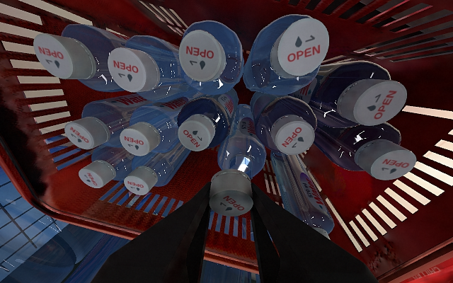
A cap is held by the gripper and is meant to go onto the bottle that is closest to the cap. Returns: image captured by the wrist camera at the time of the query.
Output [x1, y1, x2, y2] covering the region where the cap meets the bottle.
[190, 100, 310, 220]
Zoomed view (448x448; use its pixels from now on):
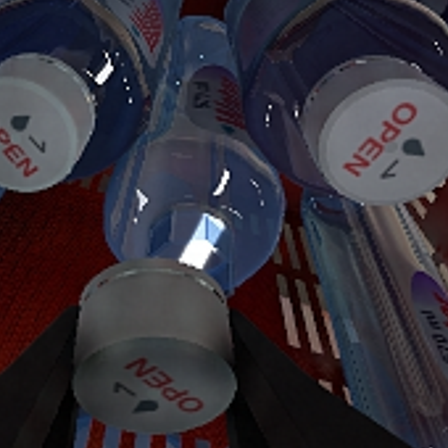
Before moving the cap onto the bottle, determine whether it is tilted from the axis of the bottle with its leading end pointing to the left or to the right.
Left
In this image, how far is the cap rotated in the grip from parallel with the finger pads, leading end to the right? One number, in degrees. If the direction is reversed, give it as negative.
-1
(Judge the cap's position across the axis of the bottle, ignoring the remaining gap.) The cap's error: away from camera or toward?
Toward the camera.
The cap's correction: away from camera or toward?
Away from the camera.
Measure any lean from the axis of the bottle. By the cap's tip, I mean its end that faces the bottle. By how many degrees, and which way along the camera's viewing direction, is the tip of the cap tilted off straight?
6° toward the camera
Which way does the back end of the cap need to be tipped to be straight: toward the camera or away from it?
The back end needs to be tipped toward the camera.
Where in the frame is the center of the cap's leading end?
(152, 309)
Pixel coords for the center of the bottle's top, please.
(188, 277)
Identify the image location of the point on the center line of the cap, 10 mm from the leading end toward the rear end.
(153, 348)
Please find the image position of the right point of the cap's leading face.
(226, 311)
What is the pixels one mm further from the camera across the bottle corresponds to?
2.9
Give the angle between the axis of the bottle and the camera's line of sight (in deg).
40°
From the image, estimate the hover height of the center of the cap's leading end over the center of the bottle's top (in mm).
26.9 mm
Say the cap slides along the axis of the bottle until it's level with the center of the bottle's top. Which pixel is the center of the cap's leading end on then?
(162, 238)
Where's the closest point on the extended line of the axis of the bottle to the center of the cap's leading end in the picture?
(185, 354)
